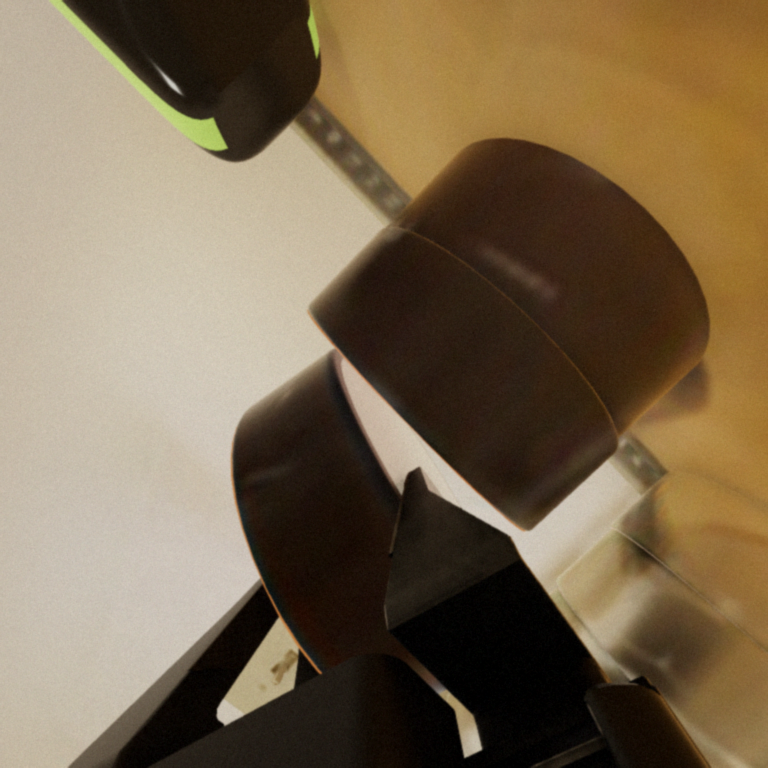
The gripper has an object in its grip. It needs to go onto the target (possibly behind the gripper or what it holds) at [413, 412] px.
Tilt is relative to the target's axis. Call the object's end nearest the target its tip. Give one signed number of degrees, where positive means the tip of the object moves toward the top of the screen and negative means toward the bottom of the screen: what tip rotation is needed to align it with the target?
11
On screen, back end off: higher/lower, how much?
Higher, 11°
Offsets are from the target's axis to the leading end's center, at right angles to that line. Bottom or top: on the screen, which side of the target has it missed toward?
bottom
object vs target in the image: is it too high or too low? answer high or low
low
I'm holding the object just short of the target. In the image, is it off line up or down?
down
